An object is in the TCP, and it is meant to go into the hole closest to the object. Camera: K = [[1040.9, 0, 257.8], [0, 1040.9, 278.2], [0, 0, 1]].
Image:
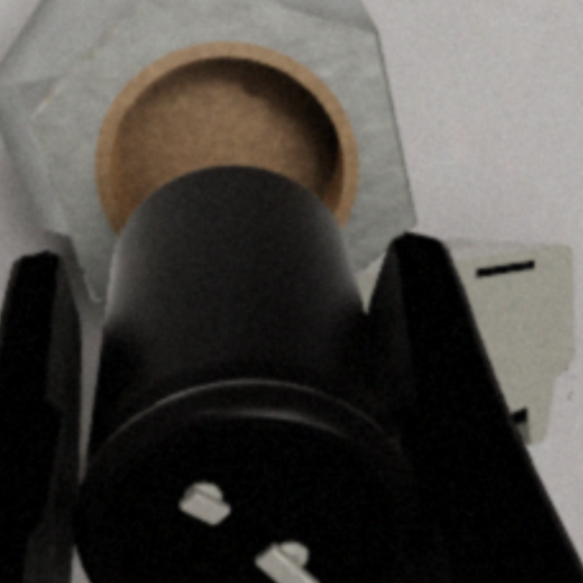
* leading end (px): [231, 267]
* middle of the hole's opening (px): [227, 174]
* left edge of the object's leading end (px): [113, 262]
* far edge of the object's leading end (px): [223, 362]
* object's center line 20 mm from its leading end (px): [237, 367]
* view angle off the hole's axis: 18 deg
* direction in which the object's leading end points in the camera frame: [-0.05, -0.52, 0.85]
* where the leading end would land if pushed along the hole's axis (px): [234, 212]
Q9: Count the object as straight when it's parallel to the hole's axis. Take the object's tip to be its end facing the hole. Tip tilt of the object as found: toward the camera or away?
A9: As found, the tip is tilted 7° toward the camera.
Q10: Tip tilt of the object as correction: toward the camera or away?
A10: As correction, the tip should be tilted 7° away from the camera.
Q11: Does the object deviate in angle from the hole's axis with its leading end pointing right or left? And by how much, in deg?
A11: 4 deg left
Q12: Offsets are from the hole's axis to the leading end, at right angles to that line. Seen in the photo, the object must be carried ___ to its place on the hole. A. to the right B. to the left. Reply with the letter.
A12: B
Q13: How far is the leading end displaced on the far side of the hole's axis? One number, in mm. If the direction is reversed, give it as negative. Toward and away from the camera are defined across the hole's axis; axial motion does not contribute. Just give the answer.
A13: 5
